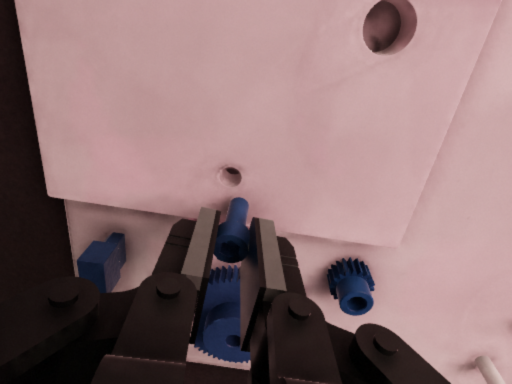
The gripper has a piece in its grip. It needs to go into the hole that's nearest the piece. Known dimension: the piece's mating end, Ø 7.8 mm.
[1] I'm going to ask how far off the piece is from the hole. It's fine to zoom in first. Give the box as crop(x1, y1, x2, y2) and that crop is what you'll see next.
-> crop(180, 150, 300, 270)
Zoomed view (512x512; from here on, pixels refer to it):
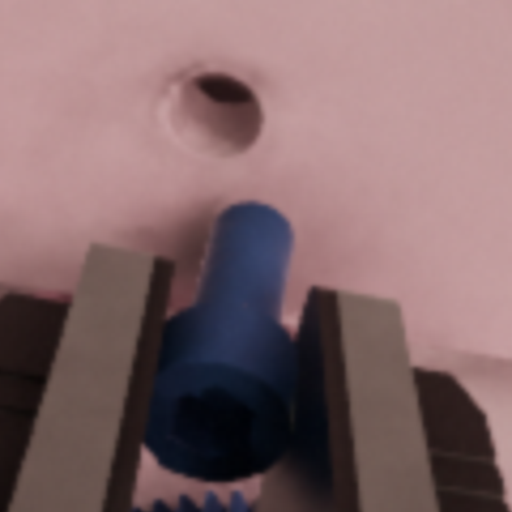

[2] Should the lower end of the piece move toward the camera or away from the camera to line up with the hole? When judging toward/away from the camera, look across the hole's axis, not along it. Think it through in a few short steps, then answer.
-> Leading end at [253, 234], hole at [215, 117]
Gap along the axis ≈ 3.3 mm
Pushed straight in, it lands at [256, 217]
Its miss has a component of 86.8 px away from the camera
Scale that way ≈ 9.54 px/mm
Offset = 86.8 / 9.54 = 9.1 mm
Final answer: toward

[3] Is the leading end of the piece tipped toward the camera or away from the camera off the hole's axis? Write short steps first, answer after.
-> If it were straight, the piece would be seen about 30° from end-on
It's seen about 34° from end-on
Its tail end leans 34 - 30 = 4° away from the camera, so its leading end points toward the camera
Final answer: toward

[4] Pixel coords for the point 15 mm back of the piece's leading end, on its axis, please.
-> [232, 332]

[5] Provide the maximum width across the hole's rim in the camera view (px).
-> 91

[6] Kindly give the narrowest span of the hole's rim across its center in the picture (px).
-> 82

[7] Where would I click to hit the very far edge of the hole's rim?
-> [205, 157]

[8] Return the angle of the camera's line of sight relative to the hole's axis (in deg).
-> 25

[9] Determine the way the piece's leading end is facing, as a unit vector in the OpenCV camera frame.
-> [0.07, -0.51, 0.86]
